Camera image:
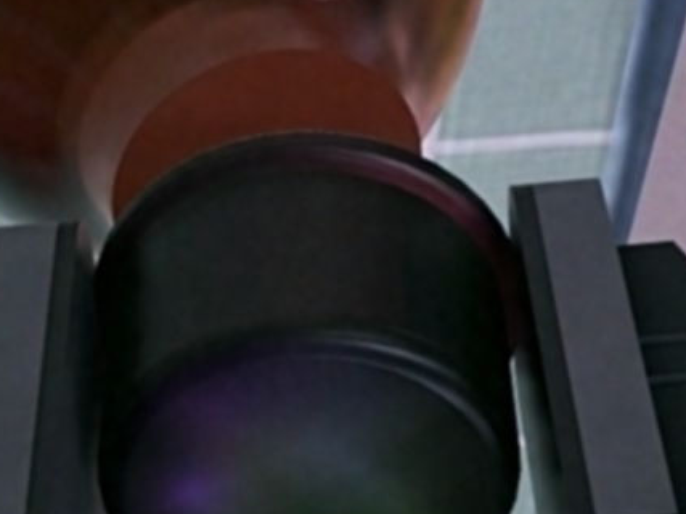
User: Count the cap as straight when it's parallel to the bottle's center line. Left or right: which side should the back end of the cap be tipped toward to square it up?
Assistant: Right
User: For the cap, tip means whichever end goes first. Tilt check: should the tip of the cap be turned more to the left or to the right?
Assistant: left
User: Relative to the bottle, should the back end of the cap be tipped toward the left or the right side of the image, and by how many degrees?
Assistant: Toward the right side, 14.1 degrees
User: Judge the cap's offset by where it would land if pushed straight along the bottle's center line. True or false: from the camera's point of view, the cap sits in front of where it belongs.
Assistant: False
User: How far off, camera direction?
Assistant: 2.1 mm too far from the camera.
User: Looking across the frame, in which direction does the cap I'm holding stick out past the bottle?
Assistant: To the left.
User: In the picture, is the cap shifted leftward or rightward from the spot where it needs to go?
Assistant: It's shifted leftward.
